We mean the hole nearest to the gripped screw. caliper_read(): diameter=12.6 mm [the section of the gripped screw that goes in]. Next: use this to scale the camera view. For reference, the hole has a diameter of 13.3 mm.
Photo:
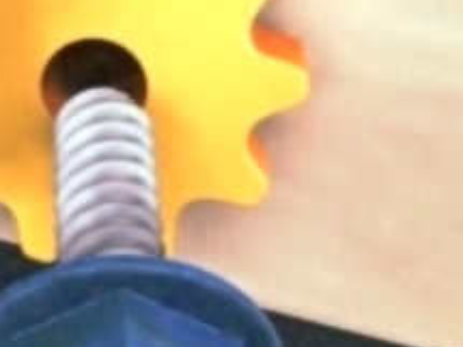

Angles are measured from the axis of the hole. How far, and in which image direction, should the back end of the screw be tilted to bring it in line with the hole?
5° to the left

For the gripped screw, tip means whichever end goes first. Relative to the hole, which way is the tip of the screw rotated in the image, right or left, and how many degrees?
Left, 5 degrees

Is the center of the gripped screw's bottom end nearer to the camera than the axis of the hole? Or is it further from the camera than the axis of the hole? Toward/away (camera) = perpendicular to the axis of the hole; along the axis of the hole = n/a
Further

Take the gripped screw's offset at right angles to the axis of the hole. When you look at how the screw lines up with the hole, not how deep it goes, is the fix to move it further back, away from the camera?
No

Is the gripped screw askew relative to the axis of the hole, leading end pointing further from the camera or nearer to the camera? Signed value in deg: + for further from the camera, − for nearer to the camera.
-8

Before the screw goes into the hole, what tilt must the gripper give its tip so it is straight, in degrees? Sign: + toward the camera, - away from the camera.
-8°
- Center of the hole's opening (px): [93, 88]
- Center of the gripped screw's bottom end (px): [97, 123]
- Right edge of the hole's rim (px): [147, 94]
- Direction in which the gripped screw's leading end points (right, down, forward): [-0.03, -0.65, 0.76]
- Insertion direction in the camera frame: [0.05, -0.53, 0.85]
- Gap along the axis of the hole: 1.3 mm
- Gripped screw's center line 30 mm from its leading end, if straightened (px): [86, 244]
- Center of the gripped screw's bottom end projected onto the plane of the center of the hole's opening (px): [98, 118]
